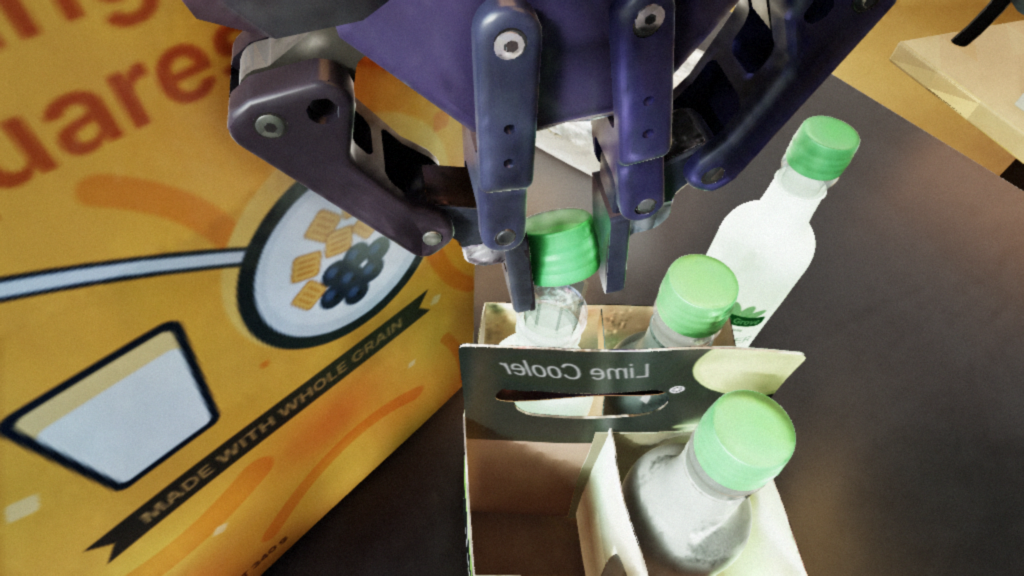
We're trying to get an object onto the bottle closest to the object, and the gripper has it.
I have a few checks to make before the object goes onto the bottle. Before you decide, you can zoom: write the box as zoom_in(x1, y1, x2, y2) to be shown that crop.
zoom_in(490, 190, 660, 360)
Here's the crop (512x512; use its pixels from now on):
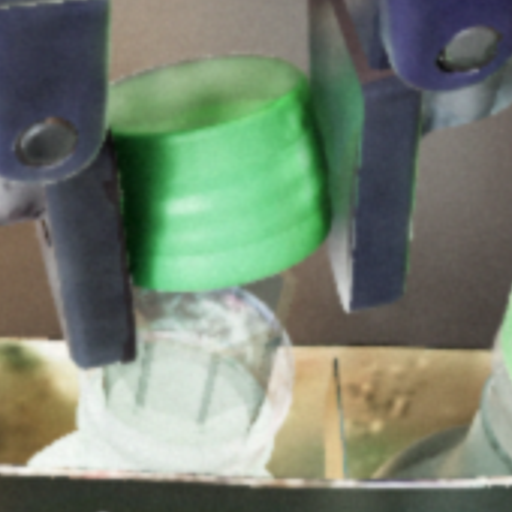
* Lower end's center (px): (217, 243)
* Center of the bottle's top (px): (203, 284)
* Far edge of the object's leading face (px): (245, 196)
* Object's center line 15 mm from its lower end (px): (194, 112)
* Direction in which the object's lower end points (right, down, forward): [0.20, 0.90, 0.40]
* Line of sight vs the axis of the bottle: 38°
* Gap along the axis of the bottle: 7.4 mm
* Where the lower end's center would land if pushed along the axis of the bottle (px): (209, 285)
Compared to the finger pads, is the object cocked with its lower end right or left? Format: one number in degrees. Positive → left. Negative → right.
-1
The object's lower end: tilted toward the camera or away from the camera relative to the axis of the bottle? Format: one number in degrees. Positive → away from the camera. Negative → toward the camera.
-26
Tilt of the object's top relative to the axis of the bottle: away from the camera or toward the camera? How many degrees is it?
Away, 26°
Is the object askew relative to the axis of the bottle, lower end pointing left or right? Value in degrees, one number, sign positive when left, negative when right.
-20
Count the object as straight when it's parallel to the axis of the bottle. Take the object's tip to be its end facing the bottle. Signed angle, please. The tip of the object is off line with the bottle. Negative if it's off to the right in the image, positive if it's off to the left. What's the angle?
-20°
